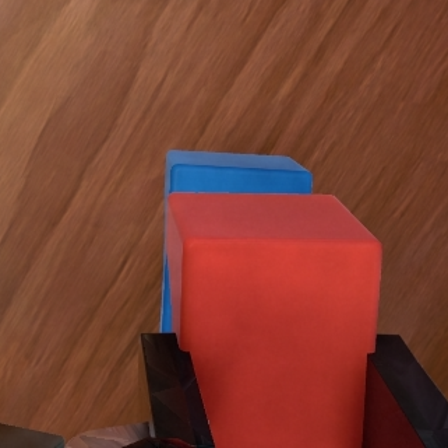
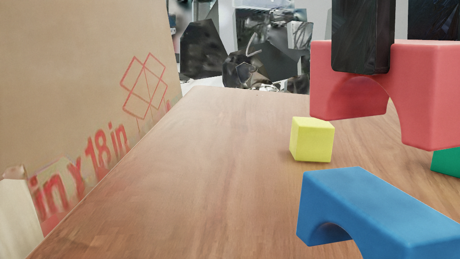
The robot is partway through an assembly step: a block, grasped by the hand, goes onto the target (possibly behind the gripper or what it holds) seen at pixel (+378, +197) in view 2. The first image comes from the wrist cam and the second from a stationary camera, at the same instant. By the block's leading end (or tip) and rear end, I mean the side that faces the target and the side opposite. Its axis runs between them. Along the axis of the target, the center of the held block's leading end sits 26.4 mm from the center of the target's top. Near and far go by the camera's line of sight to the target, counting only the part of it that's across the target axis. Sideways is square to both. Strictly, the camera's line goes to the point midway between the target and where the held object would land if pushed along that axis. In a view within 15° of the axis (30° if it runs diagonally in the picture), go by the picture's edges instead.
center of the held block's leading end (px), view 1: (243, 354)
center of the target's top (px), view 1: (233, 314)
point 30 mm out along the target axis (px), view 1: (250, 359)
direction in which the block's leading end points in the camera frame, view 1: [0.01, -0.20, 0.98]
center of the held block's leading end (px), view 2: (392, 127)
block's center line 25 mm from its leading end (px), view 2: (396, 54)
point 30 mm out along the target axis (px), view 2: (392, 117)
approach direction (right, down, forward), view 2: [-0.07, 0.96, 0.28]
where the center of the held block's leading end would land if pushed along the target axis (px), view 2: (379, 196)
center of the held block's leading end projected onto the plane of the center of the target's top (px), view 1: (229, 316)
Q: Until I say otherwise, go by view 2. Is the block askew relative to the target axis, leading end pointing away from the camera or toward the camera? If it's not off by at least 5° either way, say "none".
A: none
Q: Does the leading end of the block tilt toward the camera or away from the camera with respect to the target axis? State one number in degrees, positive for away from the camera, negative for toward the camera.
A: -2
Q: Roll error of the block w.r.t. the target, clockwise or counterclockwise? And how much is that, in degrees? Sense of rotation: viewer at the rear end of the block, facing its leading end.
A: counterclockwise, 2°
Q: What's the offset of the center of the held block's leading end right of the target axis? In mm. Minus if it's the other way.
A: 0.3
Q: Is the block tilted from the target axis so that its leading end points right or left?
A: right
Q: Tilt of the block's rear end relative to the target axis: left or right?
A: left
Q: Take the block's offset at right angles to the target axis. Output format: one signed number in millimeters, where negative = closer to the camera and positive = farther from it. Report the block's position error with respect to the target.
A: 0.8
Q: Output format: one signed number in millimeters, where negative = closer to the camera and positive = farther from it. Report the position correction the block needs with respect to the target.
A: -0.8
